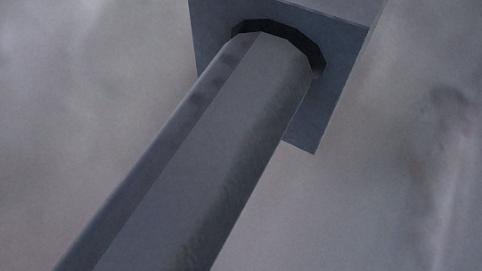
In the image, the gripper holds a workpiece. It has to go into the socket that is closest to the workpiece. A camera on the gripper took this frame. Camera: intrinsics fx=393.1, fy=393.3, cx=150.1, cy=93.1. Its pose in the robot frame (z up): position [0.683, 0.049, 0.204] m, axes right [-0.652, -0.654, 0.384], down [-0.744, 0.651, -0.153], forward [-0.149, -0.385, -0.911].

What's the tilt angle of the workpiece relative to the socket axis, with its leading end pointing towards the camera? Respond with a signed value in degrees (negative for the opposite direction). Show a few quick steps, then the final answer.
If it were straight, the workpiece would be seen about 57° from end-on
It's seen about 45° from end-on
Its tail end leans 57 - 45 = 12° nearer to the camera, so its leading end points further from the camera
So: -12

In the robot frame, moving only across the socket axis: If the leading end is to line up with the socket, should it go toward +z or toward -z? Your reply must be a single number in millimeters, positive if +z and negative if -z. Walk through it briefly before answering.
Move to the right ≈ 0.2 mm, along [-0.90, -0.12, 0.43]
Move further from the camera ≈ -3.7 mm, along [-0.42, -0.06, -0.90]
z: 0.2 × 0.43 + -3.7 × -0.9 = 3.4 mm
So: 3.4

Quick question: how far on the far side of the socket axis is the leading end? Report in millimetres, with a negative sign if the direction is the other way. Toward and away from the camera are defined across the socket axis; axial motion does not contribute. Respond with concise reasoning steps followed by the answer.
Leading end at x=265, y=66, socket at x=274, y=52
Gap along the axis ≈ 5.7 mm
Pushed straight in, it lands at x=271, y=56
Its miss has a component of 5.4 px further from the camera
Scale that way ≈ 1.46 px/mm
Offset = 5.4 / 1.46 = 3.7 mm
So: 3.7

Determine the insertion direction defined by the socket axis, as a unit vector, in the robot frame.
[0.14, -0.99, 0.00]

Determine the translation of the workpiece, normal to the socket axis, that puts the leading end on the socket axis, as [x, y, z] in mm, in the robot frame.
[1.4, 0.2, 3.5]

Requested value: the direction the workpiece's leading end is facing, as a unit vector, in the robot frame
[0.05, -0.98, -0.18]

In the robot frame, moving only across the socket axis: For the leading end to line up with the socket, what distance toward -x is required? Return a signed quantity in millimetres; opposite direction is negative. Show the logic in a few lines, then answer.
Move to the right ≈ 0.2 mm, along [-0.90, -0.12, 0.43]
Move further from the camera ≈ -3.7 mm, along [-0.42, -0.06, -0.90]
x: 0.2 × -0.9 + -3.7 × -0.42 = 1.4 mm
So: -1.4

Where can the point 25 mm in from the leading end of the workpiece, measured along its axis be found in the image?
x=239, y=107

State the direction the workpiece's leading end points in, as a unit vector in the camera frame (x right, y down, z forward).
[0.54, -0.65, 0.53]
